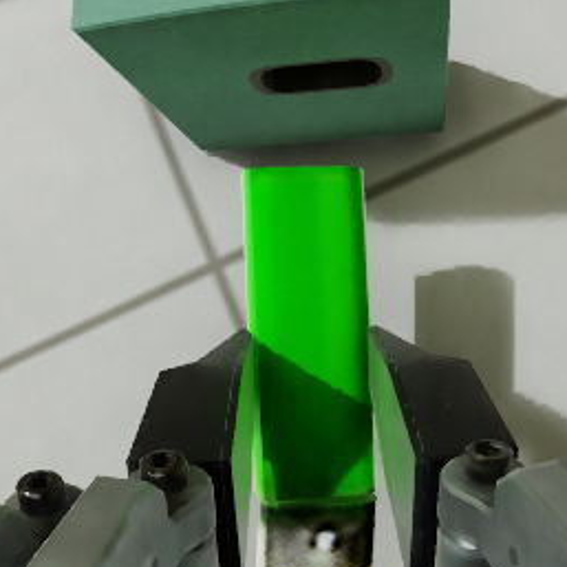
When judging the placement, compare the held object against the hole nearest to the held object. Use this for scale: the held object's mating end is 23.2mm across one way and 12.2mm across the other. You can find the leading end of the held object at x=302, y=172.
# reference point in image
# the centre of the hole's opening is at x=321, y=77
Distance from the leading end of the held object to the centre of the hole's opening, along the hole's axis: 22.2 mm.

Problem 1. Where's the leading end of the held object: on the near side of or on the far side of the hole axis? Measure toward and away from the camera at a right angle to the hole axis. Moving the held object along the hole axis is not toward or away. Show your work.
Leading end at x=302, y=172, hole at x=321, y=77
Gap along the axis ≈ 22.2 mm
Pushed straight in, it lands at x=297, y=65
Its miss has a component of 12.1 px to the near side
Scale that way ≈ 1.91 px/mm
Offset = 12.1 / 1.91 = 6.3 mm
Final answer: near side
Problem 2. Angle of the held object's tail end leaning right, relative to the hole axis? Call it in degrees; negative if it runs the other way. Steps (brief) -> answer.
Leading end at x=302, y=172
50 mm back along its center line: x=310, y=433
If it were straight, that would be at x=310, y=437
The difference has a component of 0.1 px left
At about 5.33 px/mm, that's 0.1 / 5.33 = 0.0 mm
Its tail end leans asin(0.0 / 50) = 0° that way
Final answer: 0
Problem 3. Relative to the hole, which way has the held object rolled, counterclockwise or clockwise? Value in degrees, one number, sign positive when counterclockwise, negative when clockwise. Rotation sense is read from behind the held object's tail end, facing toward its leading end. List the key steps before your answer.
Across its leading end, its midline runs from x=242, y=173 to x=360, y=171
Matched to the hole, that would run from x=243, y=176 to x=361, y=168
So it's rolled about 18° clockwise
Final answer: -18
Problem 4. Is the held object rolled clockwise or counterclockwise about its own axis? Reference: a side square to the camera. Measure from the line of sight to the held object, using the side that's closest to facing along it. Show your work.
Across its leading end, its midline runs from x=242, y=173 to x=360, y=171
Square to the camera, that would run from x=242, y=174 to x=362, y=170
So it's rolled about 9° clockwise
Final answer: clockwise
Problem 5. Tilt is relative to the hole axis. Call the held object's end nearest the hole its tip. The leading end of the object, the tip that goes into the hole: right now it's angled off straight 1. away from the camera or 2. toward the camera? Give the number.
2
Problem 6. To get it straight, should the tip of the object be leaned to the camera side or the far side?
Lean it 6° to the far side.
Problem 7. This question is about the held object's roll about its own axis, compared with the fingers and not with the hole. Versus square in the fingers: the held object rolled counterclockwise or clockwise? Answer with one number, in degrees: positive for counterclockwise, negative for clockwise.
-8
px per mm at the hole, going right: 4.8
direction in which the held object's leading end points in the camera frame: [-0.03, -1.00, 0.07]
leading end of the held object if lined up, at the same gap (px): x=326, y=179
